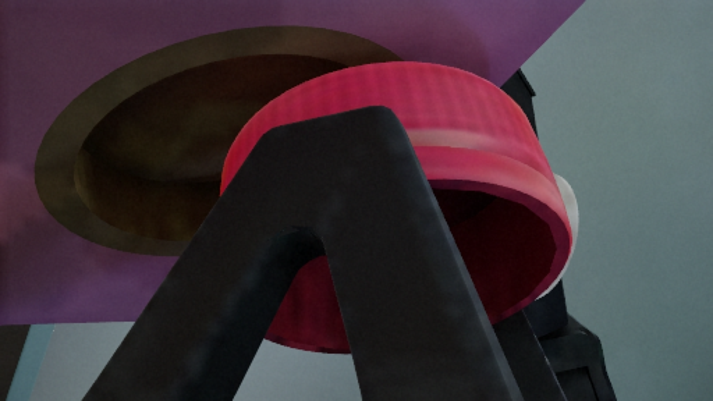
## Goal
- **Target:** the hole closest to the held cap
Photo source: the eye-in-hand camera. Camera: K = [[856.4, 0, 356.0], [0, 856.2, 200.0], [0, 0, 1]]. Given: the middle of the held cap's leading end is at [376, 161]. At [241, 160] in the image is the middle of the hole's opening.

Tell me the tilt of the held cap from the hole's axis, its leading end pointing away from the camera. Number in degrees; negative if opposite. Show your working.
If it were straight, the held cap would be seen about 60° from end-on
It's seen about 54° from end-on
Its rear end leans 60 - 54 = 6° nearer to the camera, so its leading end points further from the camera
=> 6

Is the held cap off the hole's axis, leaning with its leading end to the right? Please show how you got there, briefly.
Leading end at [376, 161]
10 mm back along its center line: [388, 226]
If it were straight, that would be at [399, 227]
The difference has a component of 11.0 px to the left
At about 8.07 px/mm, that's 11.0 / 8.07 = 1.4 mm
Its rear end leans asin(1.4 / 10) = 8° that way, so its leading end points to the right
=> yes
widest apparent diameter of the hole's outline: 327 px
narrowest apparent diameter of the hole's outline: 176 px
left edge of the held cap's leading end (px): [228, 187]
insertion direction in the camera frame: [-0.27, -0.84, 0.47]
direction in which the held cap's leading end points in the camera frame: [-0.12, -0.82, 0.55]
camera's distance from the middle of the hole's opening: 11.5 cm
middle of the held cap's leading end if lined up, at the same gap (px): [251, 199]
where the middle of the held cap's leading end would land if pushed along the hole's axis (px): [364, 123]
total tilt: 10°
